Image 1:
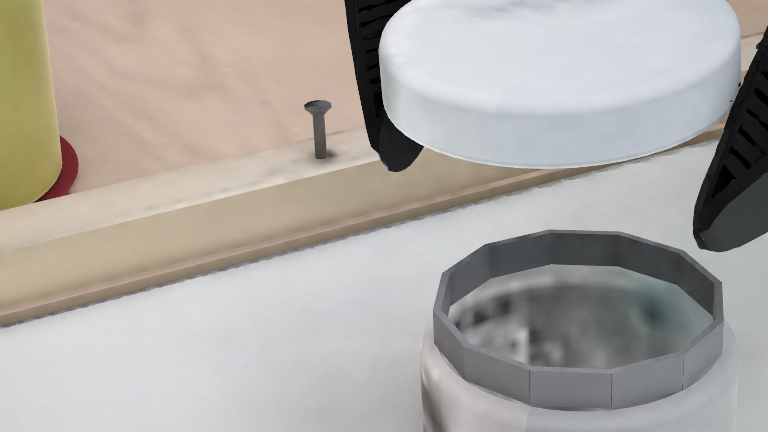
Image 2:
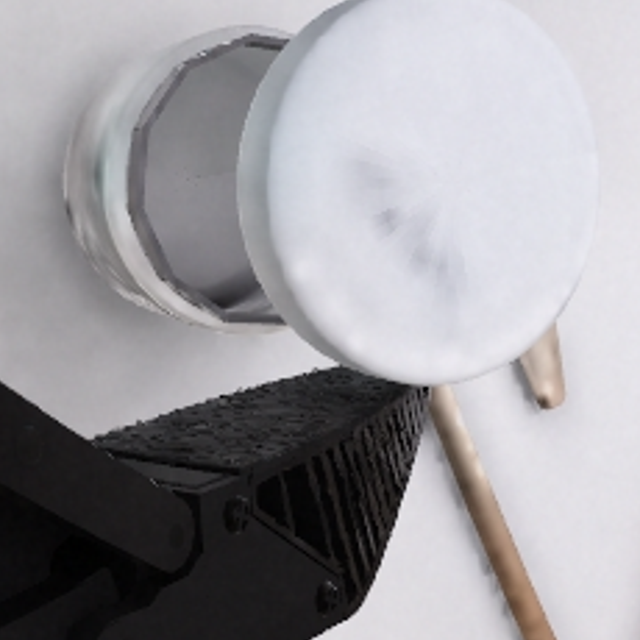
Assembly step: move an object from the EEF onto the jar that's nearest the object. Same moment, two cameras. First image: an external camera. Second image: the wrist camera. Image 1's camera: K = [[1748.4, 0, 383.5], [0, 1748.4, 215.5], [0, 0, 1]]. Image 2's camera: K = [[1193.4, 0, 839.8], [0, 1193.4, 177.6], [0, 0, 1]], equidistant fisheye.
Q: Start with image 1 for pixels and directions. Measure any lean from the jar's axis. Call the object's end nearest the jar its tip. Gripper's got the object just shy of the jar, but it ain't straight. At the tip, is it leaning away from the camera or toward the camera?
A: Away

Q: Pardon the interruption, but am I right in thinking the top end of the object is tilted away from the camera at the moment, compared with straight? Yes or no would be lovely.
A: No

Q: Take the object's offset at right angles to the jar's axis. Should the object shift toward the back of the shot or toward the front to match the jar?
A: Toward the back

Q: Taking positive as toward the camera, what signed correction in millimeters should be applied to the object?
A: -5 mm

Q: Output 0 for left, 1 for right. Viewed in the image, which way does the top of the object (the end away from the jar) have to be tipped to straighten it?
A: 1

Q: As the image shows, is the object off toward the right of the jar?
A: No
